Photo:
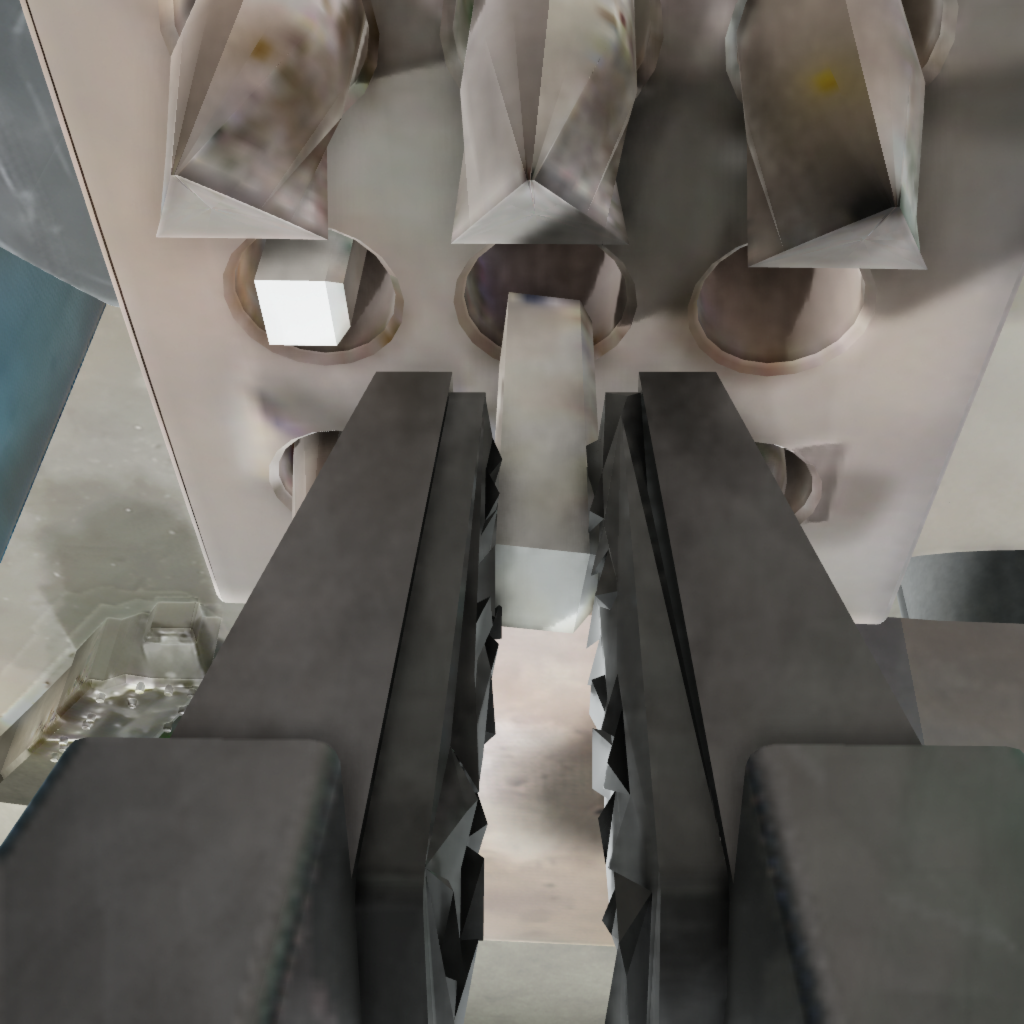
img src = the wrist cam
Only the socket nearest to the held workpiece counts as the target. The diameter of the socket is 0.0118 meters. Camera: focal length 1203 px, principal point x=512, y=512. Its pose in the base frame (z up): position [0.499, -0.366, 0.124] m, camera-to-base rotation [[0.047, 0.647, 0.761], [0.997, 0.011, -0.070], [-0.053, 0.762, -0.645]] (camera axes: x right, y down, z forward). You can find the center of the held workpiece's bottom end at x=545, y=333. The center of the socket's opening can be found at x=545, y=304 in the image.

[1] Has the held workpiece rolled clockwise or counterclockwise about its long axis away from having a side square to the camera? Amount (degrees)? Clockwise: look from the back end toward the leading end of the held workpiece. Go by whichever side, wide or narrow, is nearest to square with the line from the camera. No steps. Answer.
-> 7 degrees clockwise
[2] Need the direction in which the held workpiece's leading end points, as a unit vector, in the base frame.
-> [0.18, -0.04, -0.98]
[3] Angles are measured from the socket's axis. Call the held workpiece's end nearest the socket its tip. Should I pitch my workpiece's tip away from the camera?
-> No.
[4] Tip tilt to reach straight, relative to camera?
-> 10° toward the camera.
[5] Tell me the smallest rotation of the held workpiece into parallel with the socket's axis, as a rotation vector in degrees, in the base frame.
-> [2, 10, 0]
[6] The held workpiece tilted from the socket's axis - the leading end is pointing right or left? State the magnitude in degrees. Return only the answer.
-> 1 degree left
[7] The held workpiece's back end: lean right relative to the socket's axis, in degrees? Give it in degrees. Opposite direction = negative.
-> 1
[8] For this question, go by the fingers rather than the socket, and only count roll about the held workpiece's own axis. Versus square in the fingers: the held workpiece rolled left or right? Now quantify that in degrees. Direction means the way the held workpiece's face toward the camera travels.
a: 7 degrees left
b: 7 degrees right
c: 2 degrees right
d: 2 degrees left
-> b
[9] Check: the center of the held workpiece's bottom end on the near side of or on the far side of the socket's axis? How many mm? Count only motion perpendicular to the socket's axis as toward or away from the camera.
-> 1 mm to the far side
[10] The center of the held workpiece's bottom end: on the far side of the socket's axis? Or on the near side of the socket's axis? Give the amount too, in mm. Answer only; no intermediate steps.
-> 1 mm to the far side
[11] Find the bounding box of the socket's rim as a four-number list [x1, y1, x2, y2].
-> [463, 236, 627, 365]
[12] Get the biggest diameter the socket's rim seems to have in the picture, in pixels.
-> 164
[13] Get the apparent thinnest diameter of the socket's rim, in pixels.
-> 128
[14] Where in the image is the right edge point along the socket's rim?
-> x=628, y=308
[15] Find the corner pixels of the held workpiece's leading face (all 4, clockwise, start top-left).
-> x=508, y=292, x=594, y=301, x=581, y=373, x=499, y=364
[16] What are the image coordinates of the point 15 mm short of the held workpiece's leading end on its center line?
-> x=545, y=460
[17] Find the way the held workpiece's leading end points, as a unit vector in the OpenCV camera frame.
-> [0.02, -0.64, 0.77]
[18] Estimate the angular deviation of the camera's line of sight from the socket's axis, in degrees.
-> 40
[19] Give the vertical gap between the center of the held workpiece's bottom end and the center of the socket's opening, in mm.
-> 3
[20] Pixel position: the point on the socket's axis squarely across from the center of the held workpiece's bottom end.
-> x=543, y=328
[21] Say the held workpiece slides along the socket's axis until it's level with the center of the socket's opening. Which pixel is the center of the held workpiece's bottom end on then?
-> x=547, y=309
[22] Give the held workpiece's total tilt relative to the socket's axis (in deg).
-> 10
